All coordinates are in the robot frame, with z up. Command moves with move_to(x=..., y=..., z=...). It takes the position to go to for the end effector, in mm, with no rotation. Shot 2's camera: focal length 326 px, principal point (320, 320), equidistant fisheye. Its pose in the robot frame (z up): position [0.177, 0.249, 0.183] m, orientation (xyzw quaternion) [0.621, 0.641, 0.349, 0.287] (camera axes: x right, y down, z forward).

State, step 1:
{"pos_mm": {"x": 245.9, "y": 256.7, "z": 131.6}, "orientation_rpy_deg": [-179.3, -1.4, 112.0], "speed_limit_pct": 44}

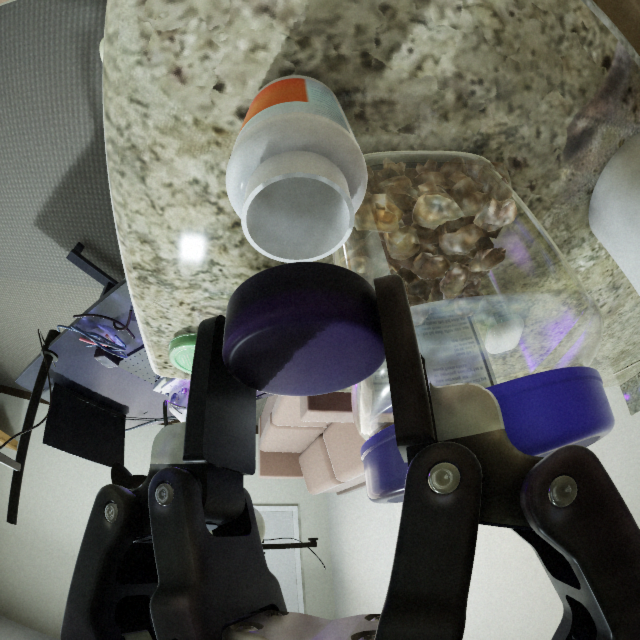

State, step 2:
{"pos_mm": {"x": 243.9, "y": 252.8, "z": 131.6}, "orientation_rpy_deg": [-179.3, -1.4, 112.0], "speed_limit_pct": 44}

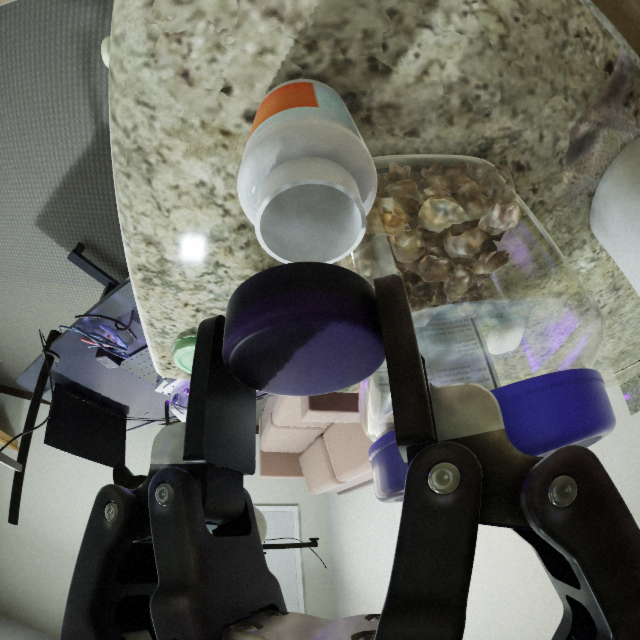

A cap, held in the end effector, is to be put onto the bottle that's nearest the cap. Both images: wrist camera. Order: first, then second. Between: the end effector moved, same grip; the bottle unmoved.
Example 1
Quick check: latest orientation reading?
[-179.3, -1.4, 112.0]
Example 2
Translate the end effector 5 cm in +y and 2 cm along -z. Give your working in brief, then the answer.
Now at {"x": 243.9, "y": 252.8, "z": 131.6}
Move by {"x": 0.0, "y": 50.0, "z": -20.0}
x: 243.9 + 0.0 = 243.9
y: 252.8 + 50.0 = 302.8
z: 131.6 - 20.0 = 111.6
=> move_to(x=243.9, y=302.8, z=111.6)
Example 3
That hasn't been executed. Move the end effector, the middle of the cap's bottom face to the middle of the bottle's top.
move_to(x=236.4, y=255.8, z=103.8)
